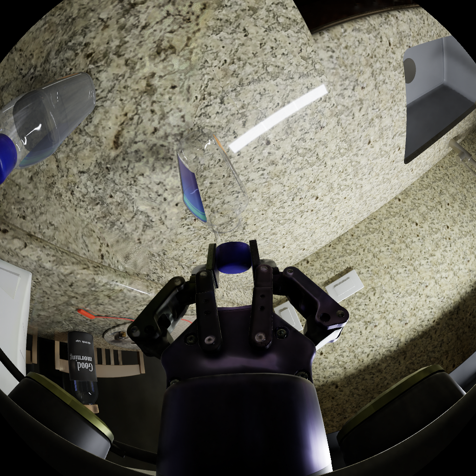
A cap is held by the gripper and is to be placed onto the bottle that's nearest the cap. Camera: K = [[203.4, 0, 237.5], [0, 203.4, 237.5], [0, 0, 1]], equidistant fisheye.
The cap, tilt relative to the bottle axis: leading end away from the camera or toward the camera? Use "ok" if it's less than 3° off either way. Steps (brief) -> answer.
Leading end at (232, 249)
10 mm back along its center line: (233, 259)
If it were straight, that would be at (235, 258)
The difference has a component of 0.7 px away from the camera
At about 0.58 px/mm, that's 0.7 / 0.58 = 1.2 mm
Its back end leans asin(1.2 / 10) = 7° that way, so its leading end points toward the camera
Final answer: toward
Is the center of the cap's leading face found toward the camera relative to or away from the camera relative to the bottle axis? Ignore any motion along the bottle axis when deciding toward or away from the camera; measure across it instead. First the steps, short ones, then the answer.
Leading end at (232, 249), bottle at (225, 223)
Gap along the axis ≈ 23.6 mm
Pushed straight on, it lands at (225, 229)
Its miss has a component of 6.0 px away from the camera
Scale that way ≈ 0.68 px/mm
Offset = 6.0 / 0.68 = 8.8 mm
Final answer: away
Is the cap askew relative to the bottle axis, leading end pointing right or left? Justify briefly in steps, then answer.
Leading end at (232, 249)
10 mm back along its center line: (233, 259)
If it were straight, that would be at (235, 258)
The difference has a component of 2.7 px left
At about 1.16 px/mm, that's 2.7 / 1.16 = 2.3 mm
Its back end leans asin(2.3 / 10) = 13° that way, so its leading end points right
Final answer: right
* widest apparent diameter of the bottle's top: 33 px
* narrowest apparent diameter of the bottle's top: 21 px
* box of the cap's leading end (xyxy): [215, 241, 250, 255]
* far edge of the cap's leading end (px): (235, 255)
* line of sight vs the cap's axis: 66°
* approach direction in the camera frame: [-0.29, -0.76, 0.58]
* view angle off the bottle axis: 50°
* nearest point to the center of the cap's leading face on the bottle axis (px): (232, 243)
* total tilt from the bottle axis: 16°
